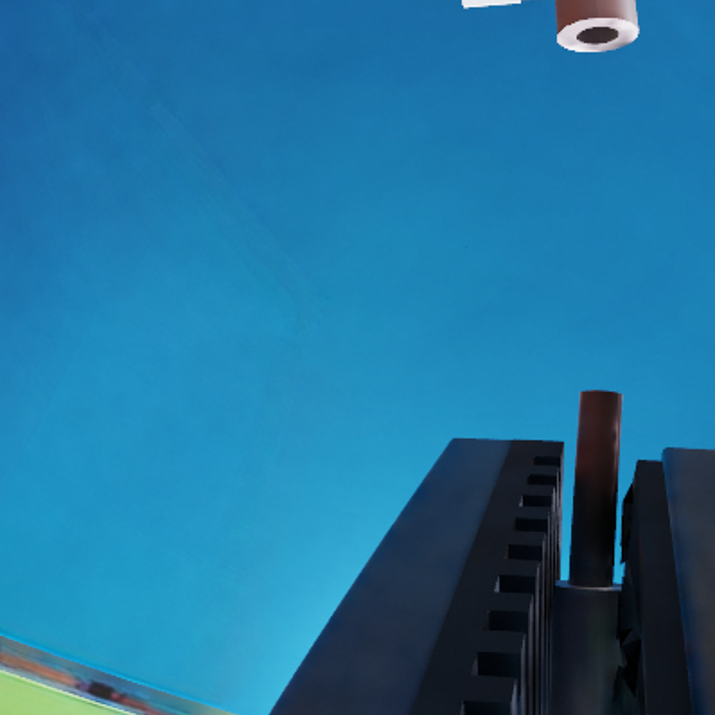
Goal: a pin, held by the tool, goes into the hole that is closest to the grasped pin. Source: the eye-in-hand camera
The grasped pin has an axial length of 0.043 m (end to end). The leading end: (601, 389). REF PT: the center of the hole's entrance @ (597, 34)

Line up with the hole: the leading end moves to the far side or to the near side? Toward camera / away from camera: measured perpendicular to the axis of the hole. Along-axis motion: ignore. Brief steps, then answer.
Leading end at (601, 389), hole at (597, 34)
Gap along the axis ≈ 28.6 mm
Pushed straight in, it lands at (587, 46)
Its miss has a component of 11.9 px to the far side
Scale that way ≈ 5.57 px/mm
Offset = 11.9 / 5.57 = 2.1 mm
Final answer: Near side
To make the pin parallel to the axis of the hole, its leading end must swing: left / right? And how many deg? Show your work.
Leading end at (601, 389)
20 mm back along its center line: (587, 652)
If it were straight, that would be at (613, 651)
The difference has a component of 26.3 px left
At about 13.07 px/mm, that's 26.3 / 13.07 = 2.0 mm
Its rear end leans asin(2.0 / 20) = 6° that way, so its leading end points right
Final answer: 6° left
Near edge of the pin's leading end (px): (601, 386)
